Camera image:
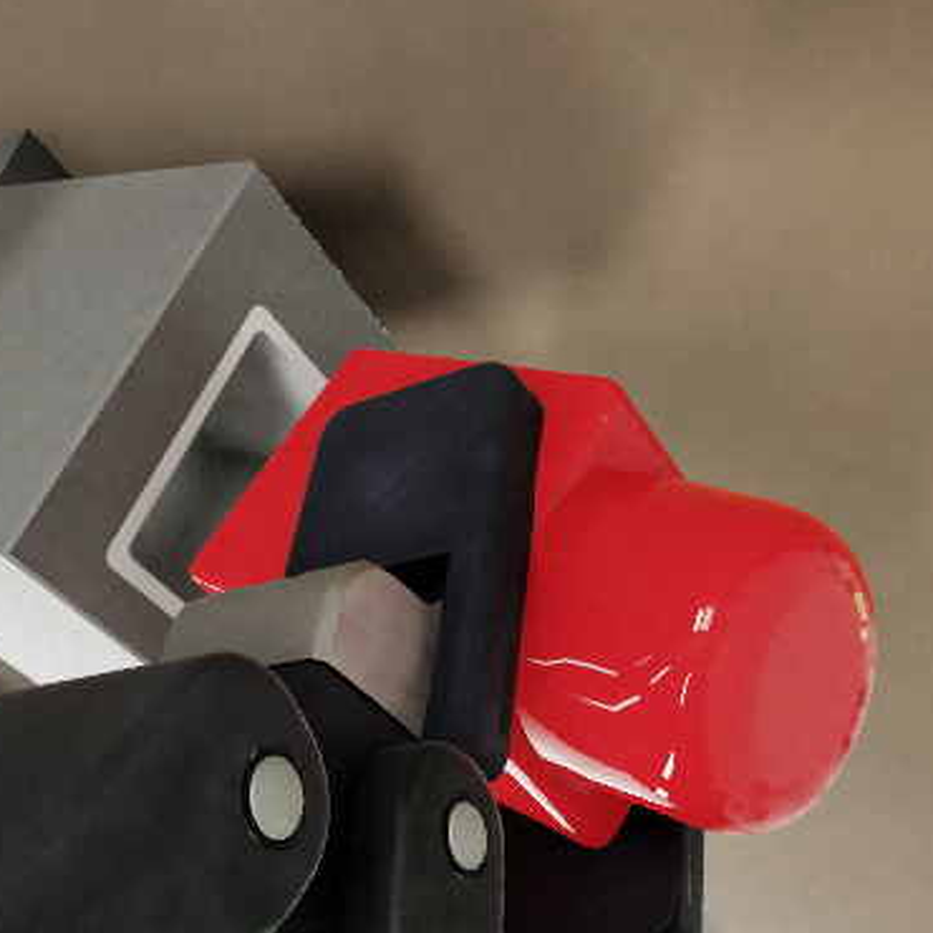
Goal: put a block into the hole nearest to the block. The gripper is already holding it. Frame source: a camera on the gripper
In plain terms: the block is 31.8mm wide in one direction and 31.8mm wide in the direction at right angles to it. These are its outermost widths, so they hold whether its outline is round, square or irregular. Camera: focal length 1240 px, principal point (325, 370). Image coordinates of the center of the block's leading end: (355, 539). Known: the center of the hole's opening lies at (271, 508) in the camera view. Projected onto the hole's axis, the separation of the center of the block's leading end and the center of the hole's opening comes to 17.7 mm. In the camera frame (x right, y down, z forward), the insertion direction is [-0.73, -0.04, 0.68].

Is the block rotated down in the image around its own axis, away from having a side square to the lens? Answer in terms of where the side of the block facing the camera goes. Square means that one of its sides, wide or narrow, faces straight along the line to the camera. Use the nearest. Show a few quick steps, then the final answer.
Across its leading end, its midline runs from (273, 655) to (430, 432)
Square to the camera, that would run from (312, 675) to (397, 406)
So it's rolled about 23° up in the image
Final answer: no
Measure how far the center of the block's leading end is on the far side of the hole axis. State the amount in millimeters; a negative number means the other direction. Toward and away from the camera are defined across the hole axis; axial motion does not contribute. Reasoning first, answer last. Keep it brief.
Leading end at (355, 539), hole at (271, 508)
Gap along the axis ≈ 17.7 mm
Pushed straight in, it lands at (248, 519)
Its miss has a component of 21.1 px towards the camera
Scale that way ≈ 5.69 px/mm
Offset = 21.1 / 5.69 = 3.7 mm
Final answer: -3.7
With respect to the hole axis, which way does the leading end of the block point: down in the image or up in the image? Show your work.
Leading end at (355, 539)
50 mm back along its center line: (733, 661)
If it were straight, that would be at (789, 617)
The difference has a component of 50.7 px down in the image
At about 12.08 px/mm, that's 50.7 / 12.08 = 4.2 mm
Its rear end leans asin(4.2 / 50) = 5° that way, so its leading end points up in the image
Final answer: up
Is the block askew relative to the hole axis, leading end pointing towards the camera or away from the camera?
away
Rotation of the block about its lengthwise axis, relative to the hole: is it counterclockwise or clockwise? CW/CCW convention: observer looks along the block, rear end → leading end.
clockwise
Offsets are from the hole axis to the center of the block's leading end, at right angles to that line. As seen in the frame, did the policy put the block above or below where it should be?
Below
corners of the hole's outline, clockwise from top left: (259, 325), (389, 473), (282, 685), (124, 552)
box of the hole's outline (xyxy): [124, 325, 389, 685]
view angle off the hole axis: 45 degrees
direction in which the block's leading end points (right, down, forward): [-0.60, -0.09, 0.80]
